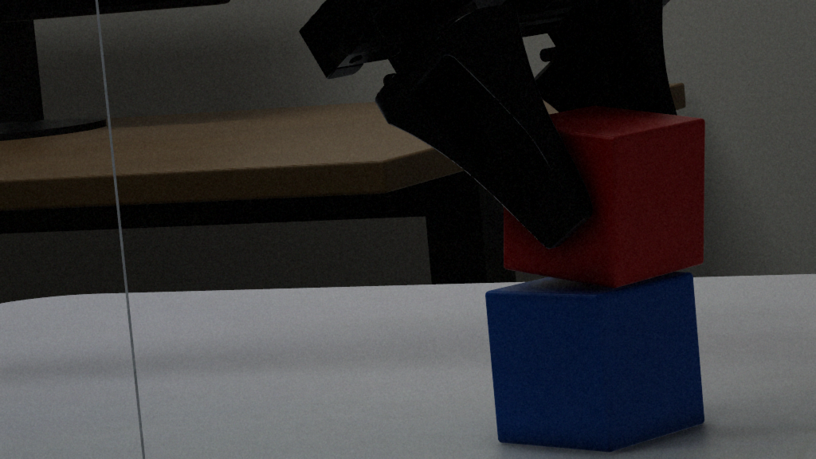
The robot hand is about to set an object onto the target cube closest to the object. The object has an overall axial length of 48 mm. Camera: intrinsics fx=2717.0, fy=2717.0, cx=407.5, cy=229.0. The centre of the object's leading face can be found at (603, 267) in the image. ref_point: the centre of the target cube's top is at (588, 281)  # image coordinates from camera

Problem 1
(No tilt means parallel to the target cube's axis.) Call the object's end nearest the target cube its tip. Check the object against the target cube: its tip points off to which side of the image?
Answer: Left

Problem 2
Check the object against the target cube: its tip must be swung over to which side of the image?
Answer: Right

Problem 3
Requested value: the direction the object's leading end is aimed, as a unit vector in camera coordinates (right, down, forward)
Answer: [0.01, 0.98, 0.20]

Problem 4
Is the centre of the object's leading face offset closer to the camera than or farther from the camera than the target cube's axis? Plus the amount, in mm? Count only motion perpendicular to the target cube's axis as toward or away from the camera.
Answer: Hard to tell from this view: somewhere between 2.0 mm closer and 9.0 mm farther. A closer look or another angle would help.

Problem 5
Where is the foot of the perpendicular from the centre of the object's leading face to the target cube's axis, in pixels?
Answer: (587, 270)

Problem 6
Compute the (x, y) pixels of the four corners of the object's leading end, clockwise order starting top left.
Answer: (502, 269), (594, 246), (705, 264), (614, 289)

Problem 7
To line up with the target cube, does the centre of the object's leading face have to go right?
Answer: No

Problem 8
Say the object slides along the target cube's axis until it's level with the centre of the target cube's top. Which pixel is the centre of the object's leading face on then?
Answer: (604, 277)

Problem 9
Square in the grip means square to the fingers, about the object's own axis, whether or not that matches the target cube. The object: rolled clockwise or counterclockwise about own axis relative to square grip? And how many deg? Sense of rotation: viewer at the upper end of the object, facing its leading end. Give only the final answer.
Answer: 1° counterclockwise

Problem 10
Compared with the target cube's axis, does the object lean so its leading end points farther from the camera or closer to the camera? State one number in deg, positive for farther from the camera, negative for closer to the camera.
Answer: 5

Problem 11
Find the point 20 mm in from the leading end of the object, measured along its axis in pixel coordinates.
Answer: (604, 206)
